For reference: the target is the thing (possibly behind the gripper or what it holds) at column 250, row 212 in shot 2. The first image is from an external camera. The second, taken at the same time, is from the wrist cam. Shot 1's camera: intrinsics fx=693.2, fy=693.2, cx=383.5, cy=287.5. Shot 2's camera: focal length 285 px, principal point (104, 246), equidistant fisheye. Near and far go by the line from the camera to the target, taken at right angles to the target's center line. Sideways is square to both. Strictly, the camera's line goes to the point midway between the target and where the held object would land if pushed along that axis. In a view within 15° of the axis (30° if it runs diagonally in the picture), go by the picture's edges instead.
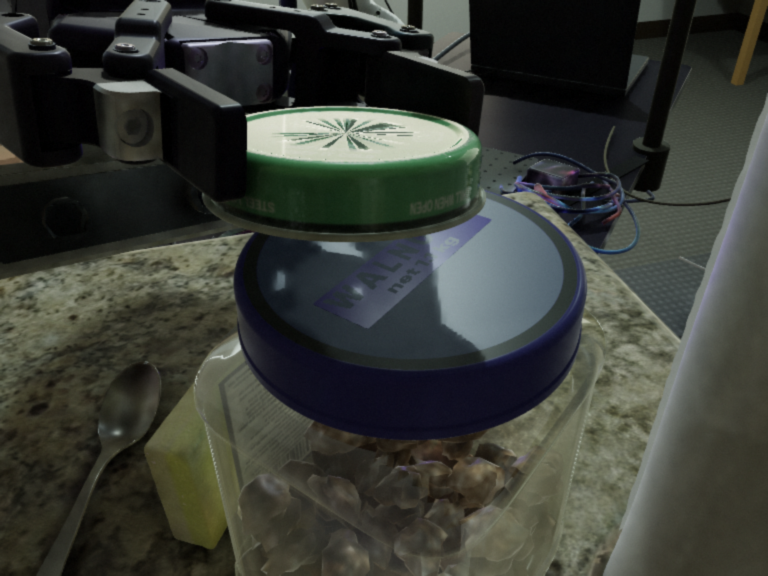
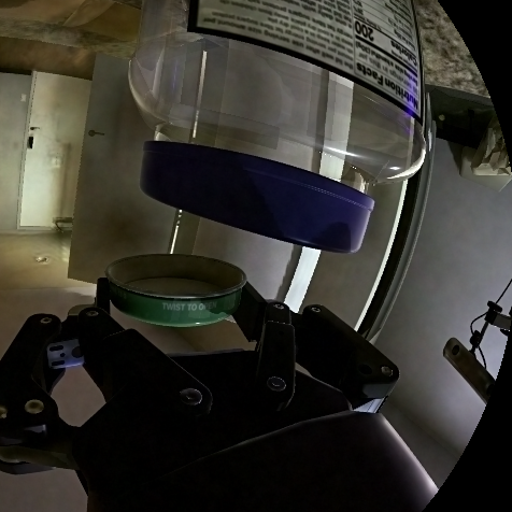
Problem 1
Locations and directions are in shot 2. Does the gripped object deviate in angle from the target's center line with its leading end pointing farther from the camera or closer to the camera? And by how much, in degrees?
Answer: Farther, 3.5°
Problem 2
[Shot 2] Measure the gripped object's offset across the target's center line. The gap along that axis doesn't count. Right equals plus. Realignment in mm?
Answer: 30.0 mm
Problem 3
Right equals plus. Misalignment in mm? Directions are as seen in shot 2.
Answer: -30.0 mm
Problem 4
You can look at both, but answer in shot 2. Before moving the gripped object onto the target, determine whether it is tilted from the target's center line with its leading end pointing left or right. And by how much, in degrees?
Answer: Left, 10.8°
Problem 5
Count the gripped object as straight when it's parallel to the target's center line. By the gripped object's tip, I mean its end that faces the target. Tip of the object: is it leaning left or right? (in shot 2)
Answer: Left.
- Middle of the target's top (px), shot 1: (409, 257)
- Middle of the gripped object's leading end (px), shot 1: (345, 192)
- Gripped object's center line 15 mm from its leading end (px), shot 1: (345, 136)
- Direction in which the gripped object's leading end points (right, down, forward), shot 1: [-0.03, 0.91, 0.42]
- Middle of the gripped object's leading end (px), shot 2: (176, 269)
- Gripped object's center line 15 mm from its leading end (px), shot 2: (174, 295)
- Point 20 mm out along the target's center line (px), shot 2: (240, 250)
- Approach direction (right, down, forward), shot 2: [0.14, -0.94, -0.32]
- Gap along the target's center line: 37.1 mm
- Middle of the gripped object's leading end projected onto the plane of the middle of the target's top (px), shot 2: (192, 199)
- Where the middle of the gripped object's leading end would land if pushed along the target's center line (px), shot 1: (350, 302)
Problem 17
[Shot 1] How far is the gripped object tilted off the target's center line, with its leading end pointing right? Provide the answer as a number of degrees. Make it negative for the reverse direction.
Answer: -2.0
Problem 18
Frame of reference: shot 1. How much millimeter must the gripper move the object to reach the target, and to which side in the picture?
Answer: 18.5 mm to the right
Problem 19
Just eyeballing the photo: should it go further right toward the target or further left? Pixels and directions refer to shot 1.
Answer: It should go further right.
